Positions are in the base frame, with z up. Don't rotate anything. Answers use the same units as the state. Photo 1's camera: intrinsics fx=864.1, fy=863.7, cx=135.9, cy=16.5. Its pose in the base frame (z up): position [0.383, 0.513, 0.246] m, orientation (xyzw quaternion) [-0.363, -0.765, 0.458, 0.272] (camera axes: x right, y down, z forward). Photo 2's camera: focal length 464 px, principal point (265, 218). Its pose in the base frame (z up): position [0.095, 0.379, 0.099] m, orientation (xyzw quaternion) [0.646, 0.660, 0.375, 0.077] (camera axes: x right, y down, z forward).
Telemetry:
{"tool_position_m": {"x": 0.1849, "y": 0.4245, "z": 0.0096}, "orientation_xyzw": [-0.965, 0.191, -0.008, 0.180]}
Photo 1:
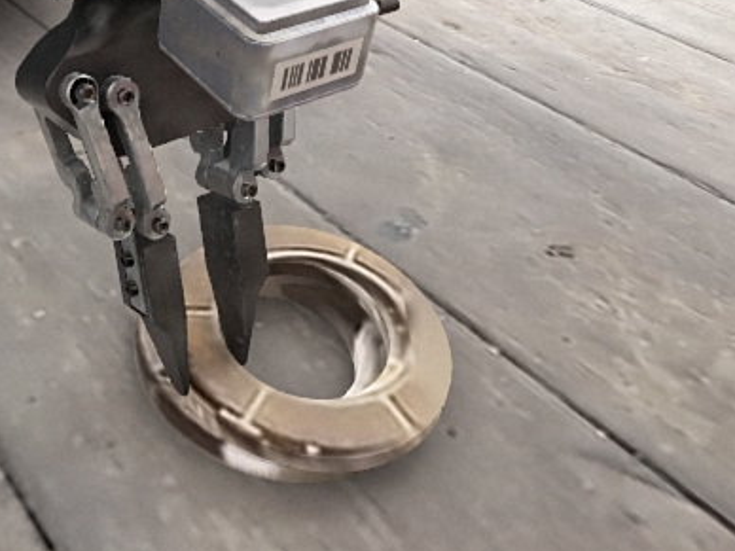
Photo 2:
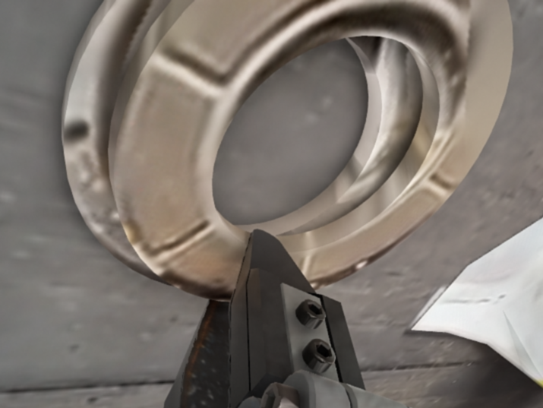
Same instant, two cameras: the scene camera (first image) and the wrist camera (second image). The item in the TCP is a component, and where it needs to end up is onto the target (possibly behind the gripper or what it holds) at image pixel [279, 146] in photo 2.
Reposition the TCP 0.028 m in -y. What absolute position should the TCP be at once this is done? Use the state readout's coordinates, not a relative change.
{"x": 0.1849, "y": 0.3965, "z": 0.0096}
